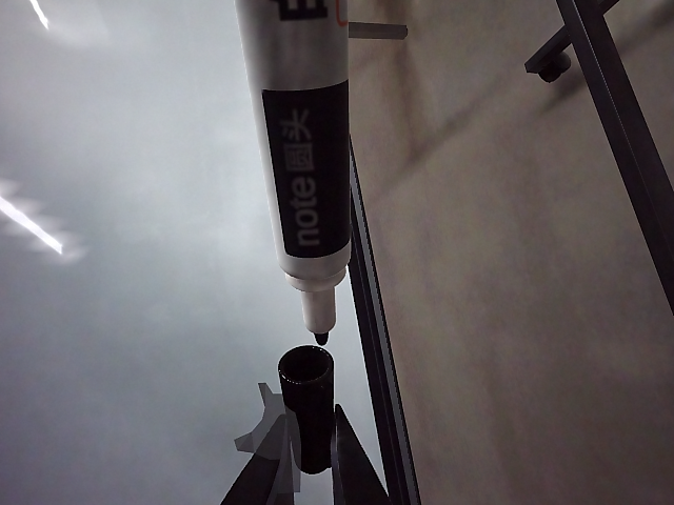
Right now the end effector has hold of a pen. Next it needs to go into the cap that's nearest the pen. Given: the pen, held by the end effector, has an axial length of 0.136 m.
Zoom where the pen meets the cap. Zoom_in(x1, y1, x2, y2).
zoom_in(210, 220, 440, 450)
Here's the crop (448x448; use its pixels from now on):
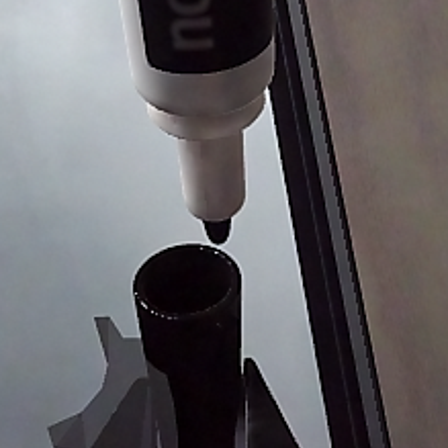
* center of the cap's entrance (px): [187, 278]
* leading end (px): [218, 241]
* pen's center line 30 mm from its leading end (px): [201, 45]
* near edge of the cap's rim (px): [188, 312]
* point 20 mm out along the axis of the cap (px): [177, 151]
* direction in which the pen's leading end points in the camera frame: [0.04, 0.81, 0.59]
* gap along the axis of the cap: 7.2 mm
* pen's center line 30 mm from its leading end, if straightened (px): [208, 22]
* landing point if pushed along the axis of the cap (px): [220, 284]
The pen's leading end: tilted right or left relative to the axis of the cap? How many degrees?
right, 2°
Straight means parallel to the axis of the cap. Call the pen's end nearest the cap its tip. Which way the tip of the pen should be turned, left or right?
It should be turned to the left.
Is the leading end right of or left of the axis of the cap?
right
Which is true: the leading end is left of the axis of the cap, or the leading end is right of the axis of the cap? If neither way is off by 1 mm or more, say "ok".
right
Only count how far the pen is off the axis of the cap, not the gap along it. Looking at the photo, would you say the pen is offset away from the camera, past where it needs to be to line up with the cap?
No
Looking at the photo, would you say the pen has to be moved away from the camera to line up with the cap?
Yes
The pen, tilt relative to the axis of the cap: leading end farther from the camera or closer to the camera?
farther
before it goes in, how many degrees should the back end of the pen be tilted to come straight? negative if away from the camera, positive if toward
-9°
